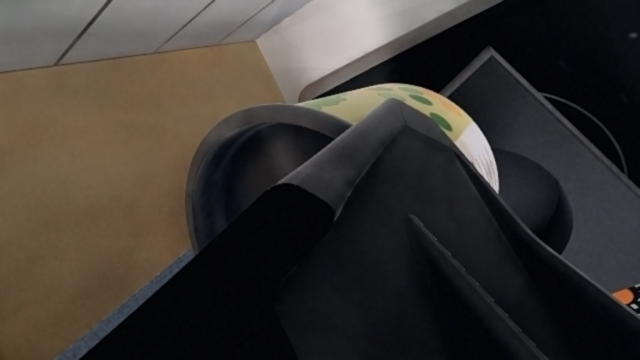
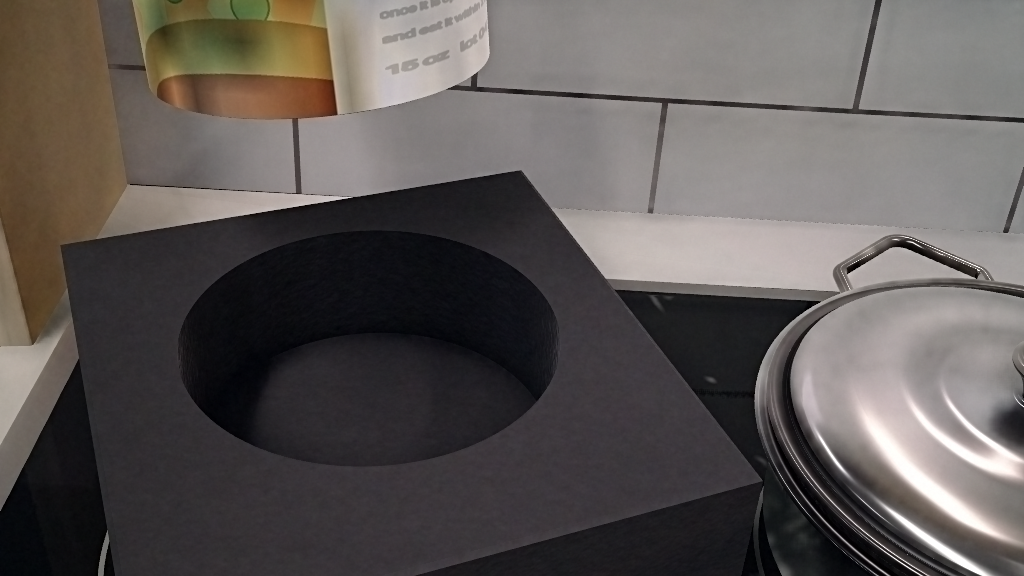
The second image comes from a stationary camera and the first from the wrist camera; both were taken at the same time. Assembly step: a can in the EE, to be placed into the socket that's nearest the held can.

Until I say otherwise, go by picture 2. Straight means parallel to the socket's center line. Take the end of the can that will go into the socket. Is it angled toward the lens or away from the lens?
Toward the lens
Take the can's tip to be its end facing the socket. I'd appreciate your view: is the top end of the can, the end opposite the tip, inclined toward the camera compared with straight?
No
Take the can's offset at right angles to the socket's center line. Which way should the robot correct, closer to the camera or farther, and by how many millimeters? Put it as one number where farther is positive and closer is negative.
-41.4 mm
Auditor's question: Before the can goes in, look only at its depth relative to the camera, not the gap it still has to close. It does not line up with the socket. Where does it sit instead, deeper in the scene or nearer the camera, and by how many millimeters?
Deeper in the scene, 41.4 mm
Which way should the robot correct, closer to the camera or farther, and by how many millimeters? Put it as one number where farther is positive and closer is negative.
-41.4 mm
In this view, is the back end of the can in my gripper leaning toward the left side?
Yes
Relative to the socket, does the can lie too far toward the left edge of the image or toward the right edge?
It lies too far toward the left edge.
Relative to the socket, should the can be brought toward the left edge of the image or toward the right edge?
It should be brought toward the right edge.
